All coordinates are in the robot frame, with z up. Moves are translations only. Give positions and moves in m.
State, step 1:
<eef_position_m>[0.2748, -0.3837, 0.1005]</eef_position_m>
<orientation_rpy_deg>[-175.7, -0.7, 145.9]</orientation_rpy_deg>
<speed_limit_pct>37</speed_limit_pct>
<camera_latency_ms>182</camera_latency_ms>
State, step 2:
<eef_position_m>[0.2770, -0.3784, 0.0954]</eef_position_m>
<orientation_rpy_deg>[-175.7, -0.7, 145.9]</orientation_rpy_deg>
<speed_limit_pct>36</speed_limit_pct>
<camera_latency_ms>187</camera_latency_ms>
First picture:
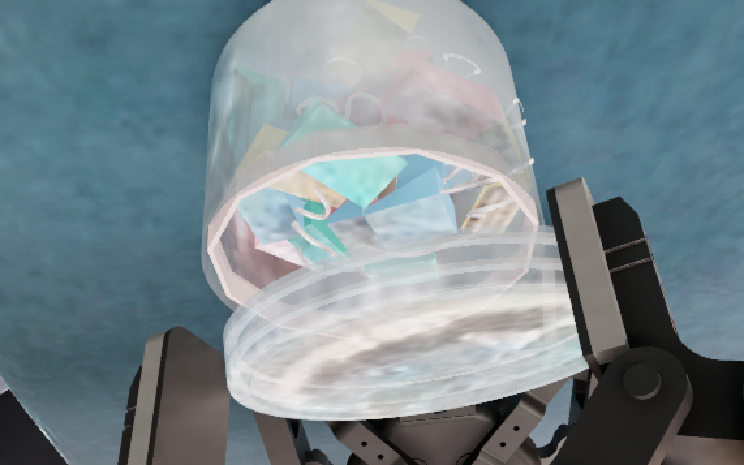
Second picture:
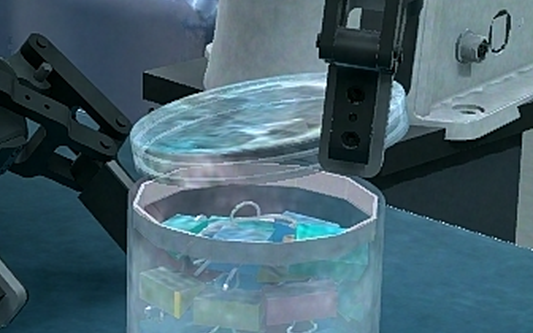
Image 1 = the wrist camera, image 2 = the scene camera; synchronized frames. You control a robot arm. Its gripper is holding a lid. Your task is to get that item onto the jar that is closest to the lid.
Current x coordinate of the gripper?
0.2770 m
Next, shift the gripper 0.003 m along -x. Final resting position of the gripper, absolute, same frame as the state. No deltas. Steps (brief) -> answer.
Now at [0.2770, -0.3784, 0.0954]
Move by [-0.0030, 0.0000, 0.0000]
x: 0.2770 - 0.0030 = 0.2740
y: -0.3784 + 0.0000 = -0.3784
z: 0.0954 + 0.0000 = 0.0954
=> [0.2740, -0.3784, 0.0954]
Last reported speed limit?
36%
